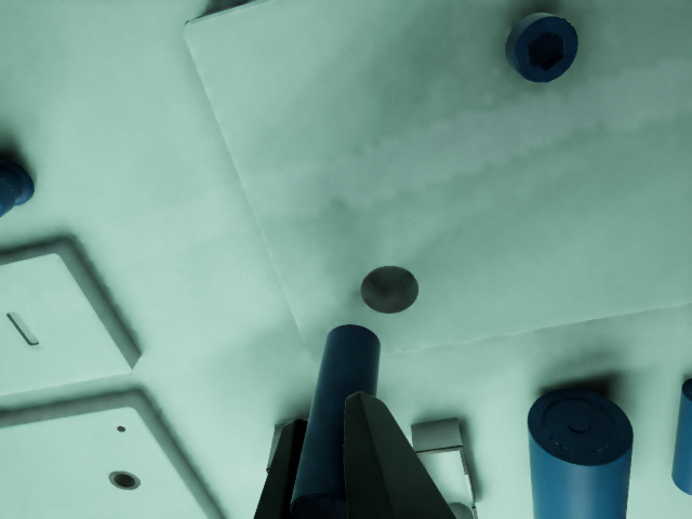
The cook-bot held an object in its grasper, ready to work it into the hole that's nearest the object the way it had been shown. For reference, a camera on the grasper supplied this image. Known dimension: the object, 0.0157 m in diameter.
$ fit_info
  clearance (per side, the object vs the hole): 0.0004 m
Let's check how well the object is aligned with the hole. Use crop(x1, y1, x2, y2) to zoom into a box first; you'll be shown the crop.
crop(120, 149, 490, 519)
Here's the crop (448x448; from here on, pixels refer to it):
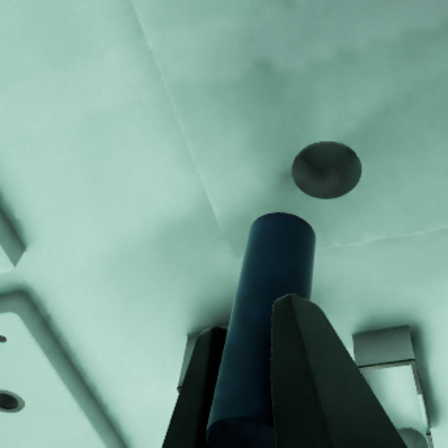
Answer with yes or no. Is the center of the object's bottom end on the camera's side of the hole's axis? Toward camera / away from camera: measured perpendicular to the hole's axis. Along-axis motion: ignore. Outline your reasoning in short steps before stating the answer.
Leading end at [282, 235], hole at [326, 171]
Gap along the axis ≈ 12.6 mm
Pushed straight in, it lands at [283, 202]
Its miss has a component of 31.4 px away from the camera
Scale that way ≈ 3.29 px/mm
Offset = 31.4 / 3.29 = 9.5 mm
Final answer: no
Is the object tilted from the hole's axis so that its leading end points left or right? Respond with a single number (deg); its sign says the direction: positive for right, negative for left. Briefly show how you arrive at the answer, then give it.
Leading end at [282, 235]
30 mm back along its center line: [265, 346]
If it were straight, that would be at [278, 339]
The difference has a component of 12.9 px left
At about 5.2 px/mm, that's 12.9 / 5.2 = 2.5 mm
Its tail end leans asin(2.5 / 30) = 5° that way, so its leading end points right
Final answer: 5
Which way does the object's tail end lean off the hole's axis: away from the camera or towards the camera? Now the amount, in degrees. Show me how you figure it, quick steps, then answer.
If it were straight, the object would be seen about 41° from end-on
It's seen about 46° from end-on
Its tail end leans 46 - 41 = 5° away from the camera, so its leading end points towards the camera
Final answer: 5° away
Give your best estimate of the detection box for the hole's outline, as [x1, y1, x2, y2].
[291, 141, 361, 198]
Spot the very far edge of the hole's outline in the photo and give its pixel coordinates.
[326, 199]
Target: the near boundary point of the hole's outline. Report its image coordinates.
[327, 141]
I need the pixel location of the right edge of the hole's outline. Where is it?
[361, 170]
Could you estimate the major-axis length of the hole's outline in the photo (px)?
70
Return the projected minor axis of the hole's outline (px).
57
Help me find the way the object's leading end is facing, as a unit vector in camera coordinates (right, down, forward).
[0.12, -0.58, 0.81]
